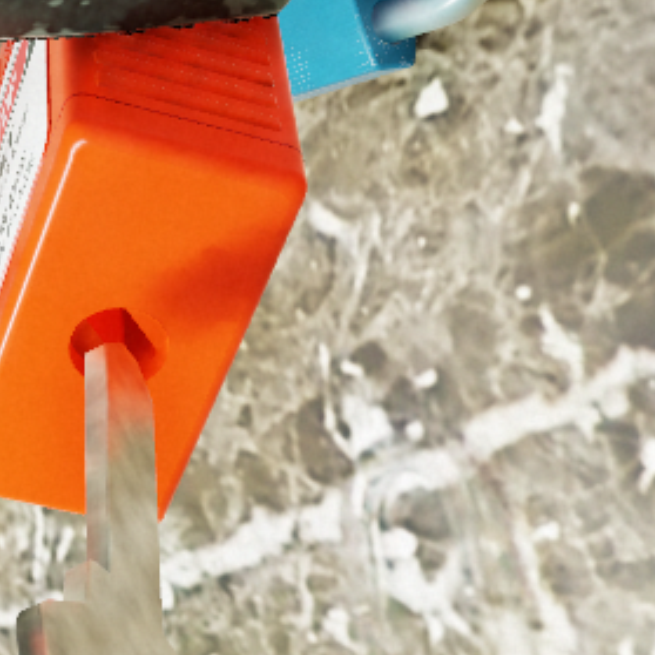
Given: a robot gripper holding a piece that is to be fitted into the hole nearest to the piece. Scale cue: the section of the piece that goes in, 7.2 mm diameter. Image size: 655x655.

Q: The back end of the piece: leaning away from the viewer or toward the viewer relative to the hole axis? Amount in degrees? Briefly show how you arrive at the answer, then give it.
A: Leading end at [118, 356]
30 mm back along its center line: [124, 620]
If it were straight, that would be at [134, 622]
The difference has a component of 2.3 px toward the viewer
At about 9.95 px/mm, that's 2.3 / 9.95 = 0.2 mm
Its back end leans asin(0.2 / 30) = 0° that way
Answer: 0°
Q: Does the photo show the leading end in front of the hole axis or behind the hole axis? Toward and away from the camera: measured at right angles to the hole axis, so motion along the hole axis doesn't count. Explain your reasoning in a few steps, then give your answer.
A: Leading end at [118, 356], hole at [118, 348]
Gap along the axis ≈ 4.8 mm
Pushed straight in, it lands at [116, 320]
Its miss has a component of 27.7 px toward the viewer
Scale that way ≈ 9.64 px/mm
Offset = 27.7 / 9.64 = 2.9 mm
Answer: In front
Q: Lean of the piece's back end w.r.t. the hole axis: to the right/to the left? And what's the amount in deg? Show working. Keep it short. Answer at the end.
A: Leading end at [118, 356]
30 mm back along its center line: [124, 620]
If it were straight, that would be at [134, 622]
The difference has a component of 9.7 px to the left
At about 14.22 px/mm, that's 9.7 / 14.22 = 0.7 mm
Its back end leans asin(0.7 / 30) = 1° that way, so its leading end points to the right
Answer: 1° left
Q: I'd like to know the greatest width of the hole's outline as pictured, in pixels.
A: 101
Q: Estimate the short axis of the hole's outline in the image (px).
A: 79
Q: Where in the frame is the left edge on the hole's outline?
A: [68, 351]
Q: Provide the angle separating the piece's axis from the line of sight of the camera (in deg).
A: 38
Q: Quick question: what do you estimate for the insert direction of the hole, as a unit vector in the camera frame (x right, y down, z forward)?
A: [-0.05, -0.70, 0.71]
